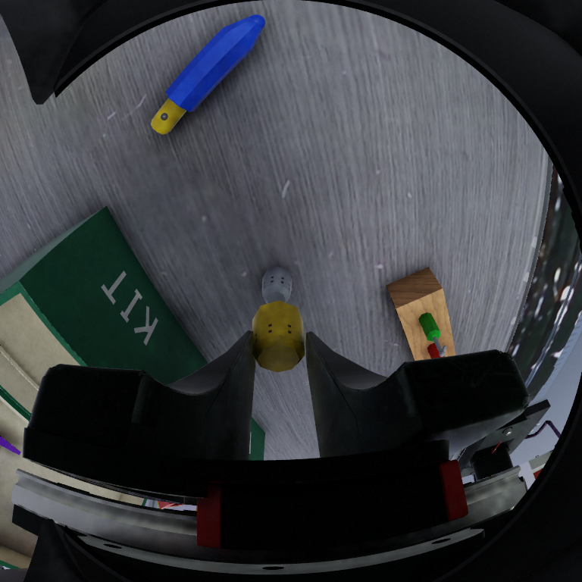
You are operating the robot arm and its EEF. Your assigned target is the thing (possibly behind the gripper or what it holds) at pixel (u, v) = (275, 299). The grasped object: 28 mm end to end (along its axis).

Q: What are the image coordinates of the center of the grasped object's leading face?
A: (277,320)

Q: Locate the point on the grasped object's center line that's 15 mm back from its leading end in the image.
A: (278,339)

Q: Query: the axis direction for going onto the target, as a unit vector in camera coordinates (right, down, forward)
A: [0.01, -0.59, 0.81]

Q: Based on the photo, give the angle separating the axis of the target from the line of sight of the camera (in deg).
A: 37.7

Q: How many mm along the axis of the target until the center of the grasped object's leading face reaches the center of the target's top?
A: 18.4 mm

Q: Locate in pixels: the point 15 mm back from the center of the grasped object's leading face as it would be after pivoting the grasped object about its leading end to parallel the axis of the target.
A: (276,340)

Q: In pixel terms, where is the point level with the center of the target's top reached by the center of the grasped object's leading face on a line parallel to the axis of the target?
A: (279,299)

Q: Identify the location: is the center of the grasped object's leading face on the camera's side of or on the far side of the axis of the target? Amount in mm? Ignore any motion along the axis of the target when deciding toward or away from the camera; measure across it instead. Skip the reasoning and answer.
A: 0.0 mm

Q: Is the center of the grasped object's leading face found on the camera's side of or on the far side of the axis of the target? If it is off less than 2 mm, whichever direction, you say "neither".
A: neither

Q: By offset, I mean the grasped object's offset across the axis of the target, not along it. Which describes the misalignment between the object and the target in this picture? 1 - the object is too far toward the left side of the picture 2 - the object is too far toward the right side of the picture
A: 2

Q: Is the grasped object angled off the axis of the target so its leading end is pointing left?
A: yes

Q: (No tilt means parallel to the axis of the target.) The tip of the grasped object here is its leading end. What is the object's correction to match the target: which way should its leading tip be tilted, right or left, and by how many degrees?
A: Right, 3.0 degrees

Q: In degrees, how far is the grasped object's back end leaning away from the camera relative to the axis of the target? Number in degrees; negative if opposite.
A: -2.2
